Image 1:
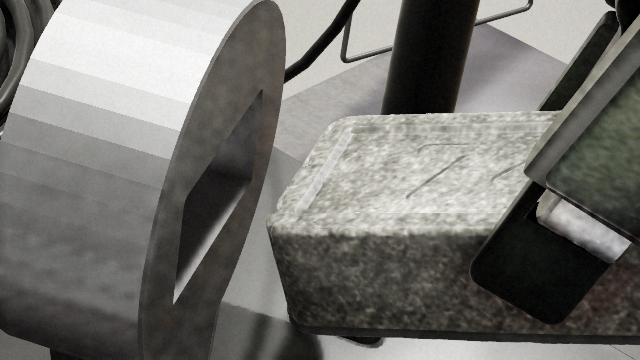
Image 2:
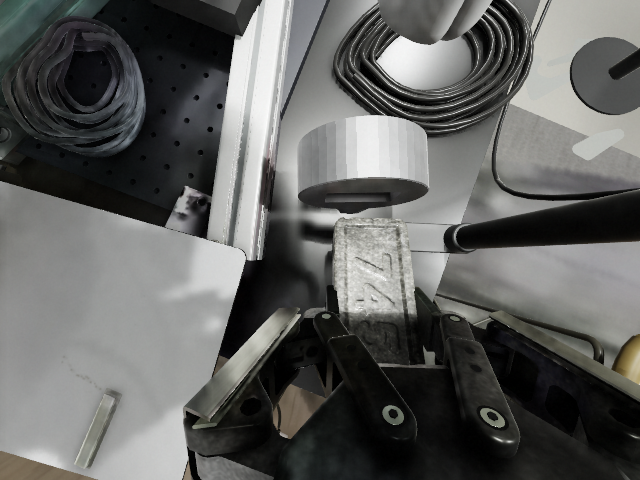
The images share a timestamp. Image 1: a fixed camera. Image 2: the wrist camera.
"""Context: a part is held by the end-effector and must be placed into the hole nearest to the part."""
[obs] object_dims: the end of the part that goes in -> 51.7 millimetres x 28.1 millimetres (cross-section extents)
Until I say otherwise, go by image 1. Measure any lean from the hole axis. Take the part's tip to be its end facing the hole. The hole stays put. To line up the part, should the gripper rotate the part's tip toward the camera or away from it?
Rotate the tip 15° toward the camera.
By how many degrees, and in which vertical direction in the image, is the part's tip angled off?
15° down
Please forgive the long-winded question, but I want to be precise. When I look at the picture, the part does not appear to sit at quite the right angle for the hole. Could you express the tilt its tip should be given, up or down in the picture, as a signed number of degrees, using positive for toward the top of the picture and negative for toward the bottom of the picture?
+15°
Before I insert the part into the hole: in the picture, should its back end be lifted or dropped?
Dropped
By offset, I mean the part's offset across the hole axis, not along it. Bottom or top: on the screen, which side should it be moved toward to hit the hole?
top
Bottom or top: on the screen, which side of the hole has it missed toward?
bottom
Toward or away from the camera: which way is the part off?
Away from the camera
